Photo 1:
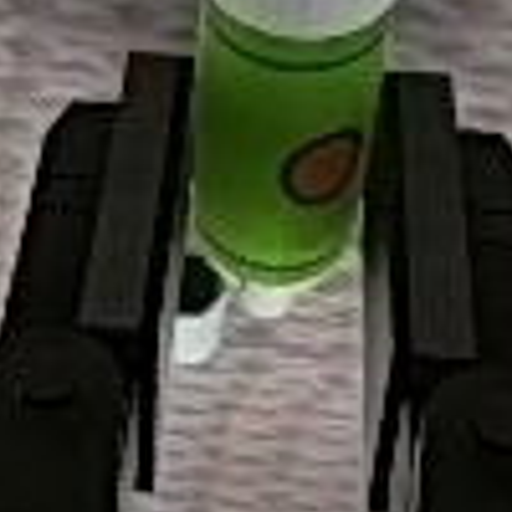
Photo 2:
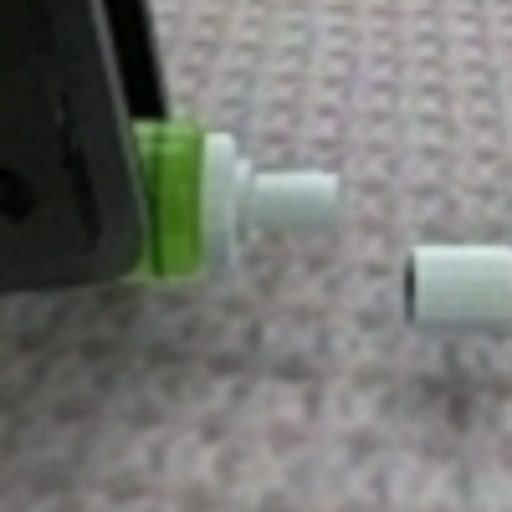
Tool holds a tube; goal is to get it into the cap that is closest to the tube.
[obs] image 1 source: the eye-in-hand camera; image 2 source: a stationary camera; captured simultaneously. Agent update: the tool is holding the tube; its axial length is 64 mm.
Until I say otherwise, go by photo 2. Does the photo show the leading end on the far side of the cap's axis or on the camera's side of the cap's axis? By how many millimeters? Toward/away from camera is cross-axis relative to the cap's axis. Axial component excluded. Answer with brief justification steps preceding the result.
Photo 2: leading end at [335, 202], cap at [410, 289]
Photo 1: leading end at [264, 294], cap at [185, 284]
Let g be the gap along the axis, d the offset away from photo 2's camera, and s the offset downward in photo 2
s ≈ -9.3 mm
In photo 2 it looks 8.2 mm out along the axis: 1.0 g + 0.1 d = 8.2
In photo 1 it looks 9.0 mm across the axis (right is positive): 0.89 d - 0.46 s = 9.0
Solving: g = 7.7 mm, d = 5.3 mm
=> 5.3 mm to the far side
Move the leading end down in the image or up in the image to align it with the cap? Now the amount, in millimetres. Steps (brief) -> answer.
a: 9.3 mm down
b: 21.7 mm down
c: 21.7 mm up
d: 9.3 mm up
Leading end at [335, 202], cap at [410, 289]
Gap along the axis ≈ 7.8 mm
Pushed straight in, it lands at [406, 203]
Its miss has a component of 85.9 px up in the image
Scale that way ≈ 9.28 px/mm
Offset = 85.9 / 9.28 = 9.3 mm
=> a
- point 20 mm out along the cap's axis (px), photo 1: [187, 187]
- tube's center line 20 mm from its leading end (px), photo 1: [275, 191]
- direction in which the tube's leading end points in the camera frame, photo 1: [0.03, 0.68, 0.73]
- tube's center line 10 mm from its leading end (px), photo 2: [244, 201]
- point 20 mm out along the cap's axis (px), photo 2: [221, 287]
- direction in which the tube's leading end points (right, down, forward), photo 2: [1.00, 0.01, 0.01]
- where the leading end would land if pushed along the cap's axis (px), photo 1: [261, 330]
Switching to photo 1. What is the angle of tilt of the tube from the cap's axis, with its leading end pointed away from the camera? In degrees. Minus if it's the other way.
0
